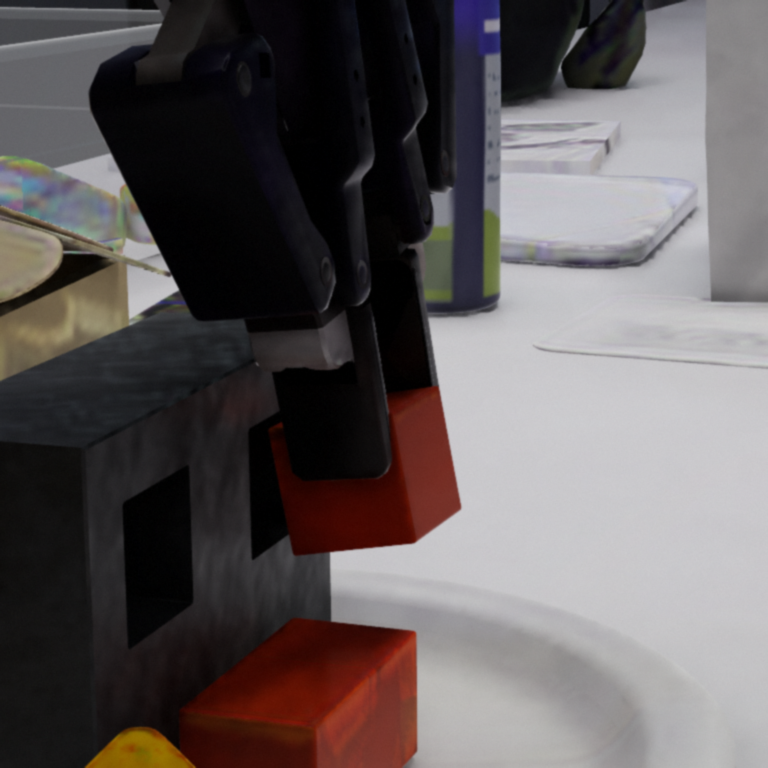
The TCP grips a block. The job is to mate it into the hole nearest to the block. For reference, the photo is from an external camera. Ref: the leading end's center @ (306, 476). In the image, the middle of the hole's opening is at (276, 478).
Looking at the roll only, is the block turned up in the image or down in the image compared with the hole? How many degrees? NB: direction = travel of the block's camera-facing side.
1° up
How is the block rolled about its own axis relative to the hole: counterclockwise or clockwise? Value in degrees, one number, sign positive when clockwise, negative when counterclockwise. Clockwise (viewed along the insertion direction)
+1
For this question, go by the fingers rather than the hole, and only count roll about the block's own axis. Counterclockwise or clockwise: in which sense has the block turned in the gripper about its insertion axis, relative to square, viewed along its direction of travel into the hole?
Clockwise
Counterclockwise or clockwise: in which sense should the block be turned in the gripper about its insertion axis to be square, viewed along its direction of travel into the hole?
Counterclockwise
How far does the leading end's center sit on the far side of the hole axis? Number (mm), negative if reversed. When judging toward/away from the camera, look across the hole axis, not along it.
-2.3
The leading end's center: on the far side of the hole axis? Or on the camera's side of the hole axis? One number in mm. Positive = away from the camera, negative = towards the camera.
-2.3
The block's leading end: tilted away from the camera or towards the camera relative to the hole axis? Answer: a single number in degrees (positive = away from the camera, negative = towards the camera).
+5
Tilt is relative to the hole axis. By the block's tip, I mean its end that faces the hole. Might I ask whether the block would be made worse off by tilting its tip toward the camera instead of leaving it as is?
No
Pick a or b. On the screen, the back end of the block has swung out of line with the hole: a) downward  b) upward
b
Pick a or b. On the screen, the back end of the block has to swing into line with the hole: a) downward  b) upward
a
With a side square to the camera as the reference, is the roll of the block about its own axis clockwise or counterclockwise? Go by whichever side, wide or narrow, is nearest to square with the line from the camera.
Counterclockwise
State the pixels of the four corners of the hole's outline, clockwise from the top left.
(248, 429), (301, 398), (303, 523), (251, 561)
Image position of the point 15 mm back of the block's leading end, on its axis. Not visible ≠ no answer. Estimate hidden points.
(369, 469)
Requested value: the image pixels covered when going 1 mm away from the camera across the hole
1.7
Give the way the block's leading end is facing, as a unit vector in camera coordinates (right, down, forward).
[-0.91, 0.12, 0.40]
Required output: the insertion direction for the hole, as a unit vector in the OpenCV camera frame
[-0.94, -0.06, 0.33]
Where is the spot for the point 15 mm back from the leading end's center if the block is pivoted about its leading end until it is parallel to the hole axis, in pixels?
(372, 482)
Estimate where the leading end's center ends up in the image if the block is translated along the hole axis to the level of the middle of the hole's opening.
(273, 474)
